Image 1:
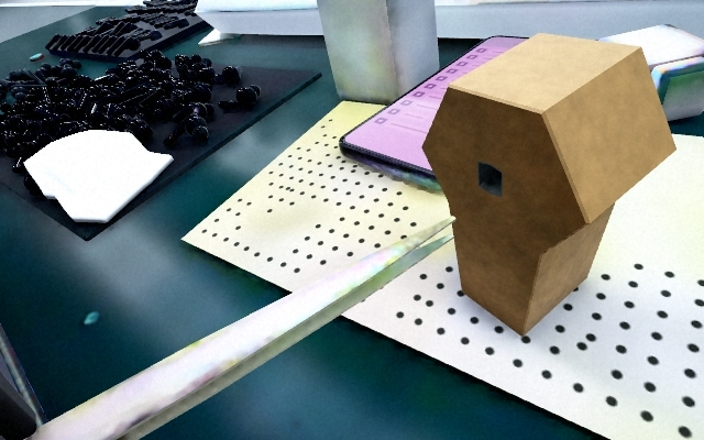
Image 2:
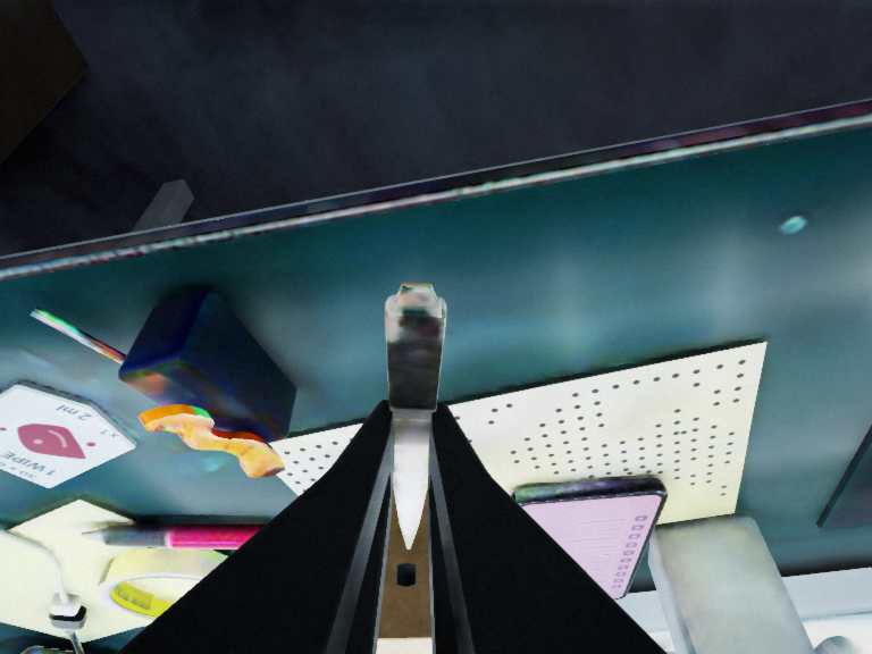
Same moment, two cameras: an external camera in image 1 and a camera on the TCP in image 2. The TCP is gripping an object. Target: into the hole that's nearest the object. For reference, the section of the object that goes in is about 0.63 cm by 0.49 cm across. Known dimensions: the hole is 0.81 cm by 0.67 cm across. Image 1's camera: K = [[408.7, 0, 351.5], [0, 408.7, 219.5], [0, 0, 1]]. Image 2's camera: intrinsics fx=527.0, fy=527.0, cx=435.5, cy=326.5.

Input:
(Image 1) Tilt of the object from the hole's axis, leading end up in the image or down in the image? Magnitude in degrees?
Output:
6° down
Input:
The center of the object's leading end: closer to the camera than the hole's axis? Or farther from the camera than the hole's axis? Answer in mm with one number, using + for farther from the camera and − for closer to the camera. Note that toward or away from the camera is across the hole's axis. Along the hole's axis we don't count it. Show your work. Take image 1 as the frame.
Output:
Image 1: leading end at (453, 227), hole at (489, 179)
Image 2: leading end at (408, 540), hole at (406, 574)
Let g be the gap along the axis, d the offset away from image 1's camera, and s the offset downward in image 1
s ≈ 4.3 mm
In image 1 it looks 13.4 mm out along the axis: 0.8 g + 0.61 d - 0.02 s = 13.4
In image 2 it looks 0.4 mm across the axis (right is positive): 0.61 d - 0.8 s = 0.4
Solving: g = 12.1 mm, d = 6.3 mm
Answer: 6.3
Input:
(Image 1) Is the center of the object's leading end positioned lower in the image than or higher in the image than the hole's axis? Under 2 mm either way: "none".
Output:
lower
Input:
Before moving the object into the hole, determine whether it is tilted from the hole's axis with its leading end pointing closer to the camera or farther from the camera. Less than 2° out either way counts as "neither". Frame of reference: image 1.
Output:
farther
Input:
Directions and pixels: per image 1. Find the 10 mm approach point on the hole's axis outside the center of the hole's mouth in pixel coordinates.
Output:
(460, 199)
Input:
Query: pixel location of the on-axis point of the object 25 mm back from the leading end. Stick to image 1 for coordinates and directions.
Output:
(372, 272)
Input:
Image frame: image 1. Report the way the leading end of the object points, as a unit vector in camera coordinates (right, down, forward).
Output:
[0.82, -0.39, 0.43]
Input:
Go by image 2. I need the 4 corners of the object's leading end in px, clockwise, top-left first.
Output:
(407, 530), (411, 531), (410, 549), (406, 549)
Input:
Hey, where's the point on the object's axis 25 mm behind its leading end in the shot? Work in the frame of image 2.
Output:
(409, 519)
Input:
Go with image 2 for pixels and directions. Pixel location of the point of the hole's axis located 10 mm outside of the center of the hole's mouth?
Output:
(406, 563)
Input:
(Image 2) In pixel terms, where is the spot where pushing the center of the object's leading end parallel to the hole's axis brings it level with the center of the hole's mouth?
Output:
(408, 553)
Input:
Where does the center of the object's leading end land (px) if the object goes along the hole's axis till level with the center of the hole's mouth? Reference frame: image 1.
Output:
(487, 202)
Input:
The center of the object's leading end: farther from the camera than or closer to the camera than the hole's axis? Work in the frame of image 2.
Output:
farther
